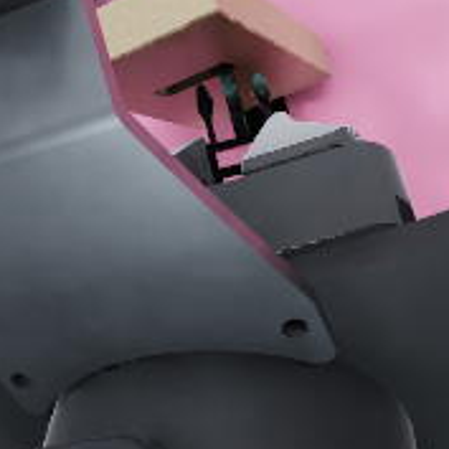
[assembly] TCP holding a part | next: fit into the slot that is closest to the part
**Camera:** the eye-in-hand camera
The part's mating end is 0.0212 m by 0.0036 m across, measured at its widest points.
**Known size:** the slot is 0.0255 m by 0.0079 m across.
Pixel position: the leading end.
x=225, y=71
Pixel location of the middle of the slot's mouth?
x=194, y=80
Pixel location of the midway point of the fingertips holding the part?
x=247, y=145
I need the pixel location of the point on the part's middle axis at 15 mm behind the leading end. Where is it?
x=238, y=119
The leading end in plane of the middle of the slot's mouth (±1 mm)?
Yes
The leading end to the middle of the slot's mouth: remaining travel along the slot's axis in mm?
0.7 mm
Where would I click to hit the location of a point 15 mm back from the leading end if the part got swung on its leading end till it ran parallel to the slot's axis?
x=239, y=119
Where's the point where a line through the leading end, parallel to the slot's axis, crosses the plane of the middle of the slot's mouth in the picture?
x=225, y=69
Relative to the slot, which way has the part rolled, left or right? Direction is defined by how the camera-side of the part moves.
Right
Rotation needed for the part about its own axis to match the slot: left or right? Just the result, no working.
Left
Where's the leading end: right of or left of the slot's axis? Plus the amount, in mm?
9.5 mm right
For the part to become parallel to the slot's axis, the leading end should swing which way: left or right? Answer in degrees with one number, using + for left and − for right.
1
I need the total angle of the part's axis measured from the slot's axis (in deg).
1
